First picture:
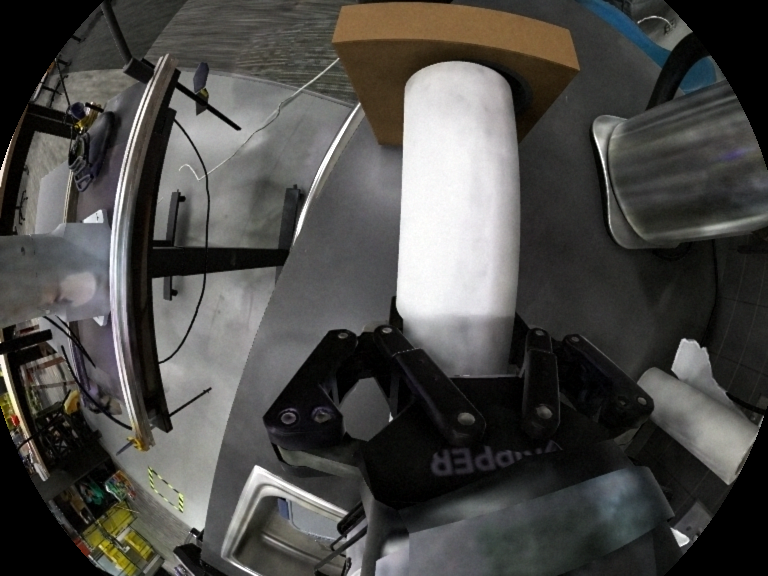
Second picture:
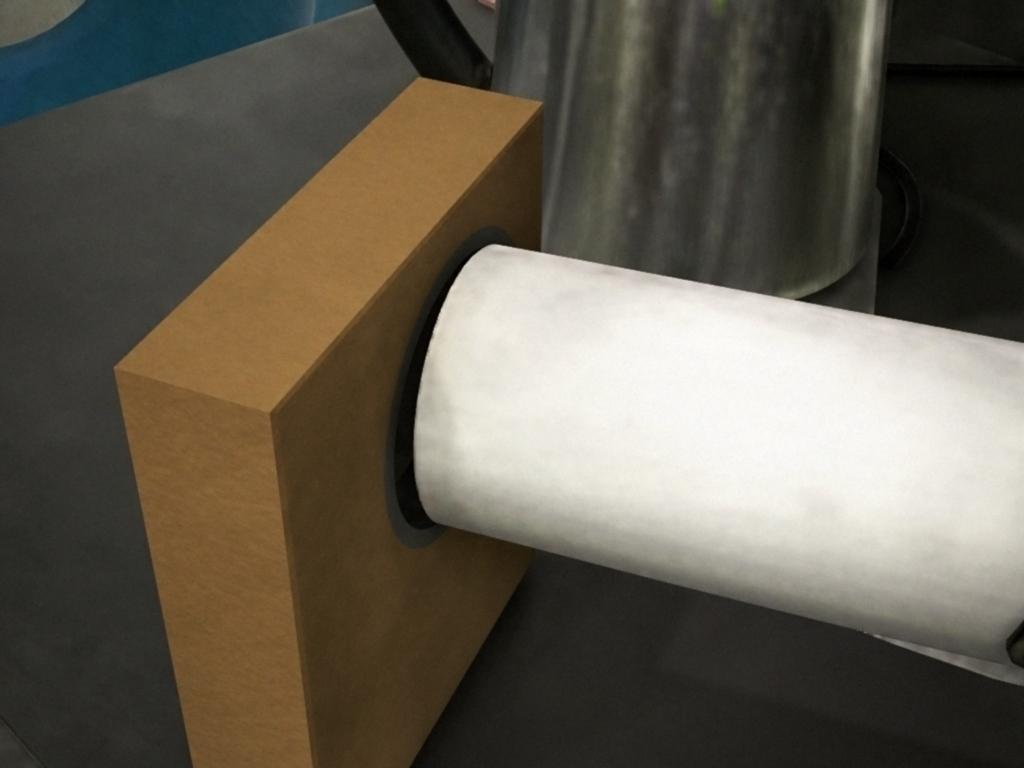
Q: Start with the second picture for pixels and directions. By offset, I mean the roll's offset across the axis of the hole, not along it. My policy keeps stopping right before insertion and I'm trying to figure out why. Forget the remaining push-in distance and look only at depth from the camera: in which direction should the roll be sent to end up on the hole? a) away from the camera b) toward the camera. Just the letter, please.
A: a

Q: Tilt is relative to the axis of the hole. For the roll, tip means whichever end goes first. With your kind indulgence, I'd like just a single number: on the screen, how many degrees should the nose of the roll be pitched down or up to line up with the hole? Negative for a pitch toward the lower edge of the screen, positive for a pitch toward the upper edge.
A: +3.1°

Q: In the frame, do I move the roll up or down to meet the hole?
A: down

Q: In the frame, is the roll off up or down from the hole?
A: up

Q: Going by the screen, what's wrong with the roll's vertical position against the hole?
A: It's high
